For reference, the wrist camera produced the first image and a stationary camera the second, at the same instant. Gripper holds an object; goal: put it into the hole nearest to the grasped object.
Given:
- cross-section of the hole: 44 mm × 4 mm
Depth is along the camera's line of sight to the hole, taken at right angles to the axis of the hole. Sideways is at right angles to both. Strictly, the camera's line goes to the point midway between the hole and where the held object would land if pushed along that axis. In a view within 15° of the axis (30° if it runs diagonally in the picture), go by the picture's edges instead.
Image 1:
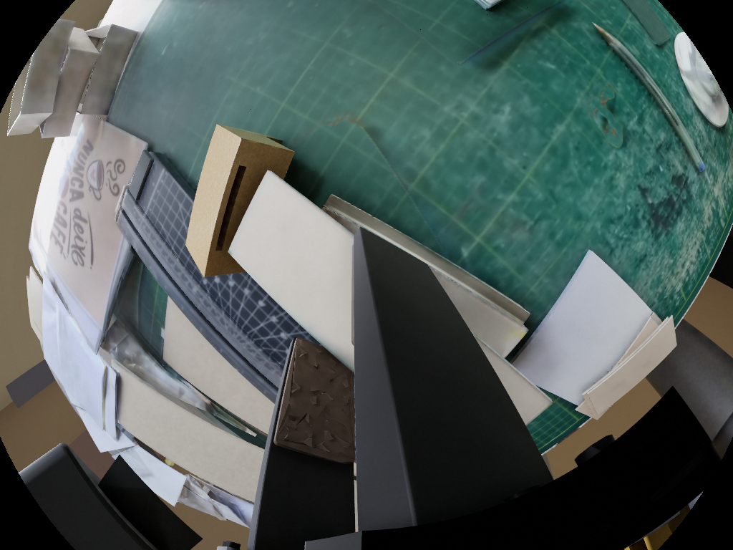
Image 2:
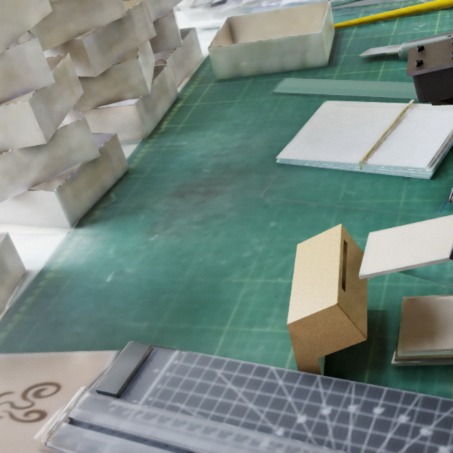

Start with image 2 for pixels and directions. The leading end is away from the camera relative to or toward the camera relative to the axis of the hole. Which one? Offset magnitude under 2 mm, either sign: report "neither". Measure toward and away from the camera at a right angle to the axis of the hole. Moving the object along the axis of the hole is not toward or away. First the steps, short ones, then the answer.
Image 2: leading end at [363, 255], hole at [344, 264]
Image 1: leading end at [246, 212], hole at [228, 210]
Let g be the gap along the axis, d the offset away from image 2's camera, and s the offset downward in image 2
s ≈ -0.4 mm
In image 2 it looks 12.3 mm out along the axis: 0.93 g + 0.36 d = 12.3
In image 1 it looks -5.2 mm across the axis (down is positive): -1.0 d - 0.05 s = -5.2
Solving: g = 11.2 mm, d = 5.2 mm
So: away

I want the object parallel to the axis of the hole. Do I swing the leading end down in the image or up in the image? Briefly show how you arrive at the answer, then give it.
Leading end at [363, 255]
30 mm back along its center line: [414, 244]
If it were straight, that would be at [410, 234]
The difference has a component of 10.9 px down in the image
At about 1.79 px/mm, that's 10.9 / 1.79 = 6.1 mm
Its back end leans asin(6.1 / 30) = 12° that way, so its leading end points up in the image
So: down

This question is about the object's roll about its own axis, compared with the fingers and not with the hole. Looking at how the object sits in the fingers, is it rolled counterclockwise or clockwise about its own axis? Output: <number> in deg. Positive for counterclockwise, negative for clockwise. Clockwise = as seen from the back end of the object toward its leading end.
-4

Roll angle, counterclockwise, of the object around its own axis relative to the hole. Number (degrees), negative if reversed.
-6

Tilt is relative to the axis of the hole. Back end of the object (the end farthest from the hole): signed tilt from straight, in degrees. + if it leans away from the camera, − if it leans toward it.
2°

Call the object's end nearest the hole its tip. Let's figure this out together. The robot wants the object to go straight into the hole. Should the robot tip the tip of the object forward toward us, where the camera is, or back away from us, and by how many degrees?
Back away from us, 2 degrees.

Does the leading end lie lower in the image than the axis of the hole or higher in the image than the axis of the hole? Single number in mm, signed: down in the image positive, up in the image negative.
-0.4
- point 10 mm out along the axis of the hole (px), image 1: [237, 220]
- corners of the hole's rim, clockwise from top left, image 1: [239, 165], [246, 166], [222, 250], [215, 250]
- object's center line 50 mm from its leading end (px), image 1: [327, 284]
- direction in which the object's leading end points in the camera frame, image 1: [-0.76, -0.62, 0.20]
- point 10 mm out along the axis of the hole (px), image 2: [359, 258]
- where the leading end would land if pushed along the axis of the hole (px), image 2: [347, 262]
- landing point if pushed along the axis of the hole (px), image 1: [236, 202]

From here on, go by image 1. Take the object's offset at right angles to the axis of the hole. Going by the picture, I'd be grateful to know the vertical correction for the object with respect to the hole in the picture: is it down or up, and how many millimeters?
Down, 5.2 mm

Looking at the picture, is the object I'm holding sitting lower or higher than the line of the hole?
higher
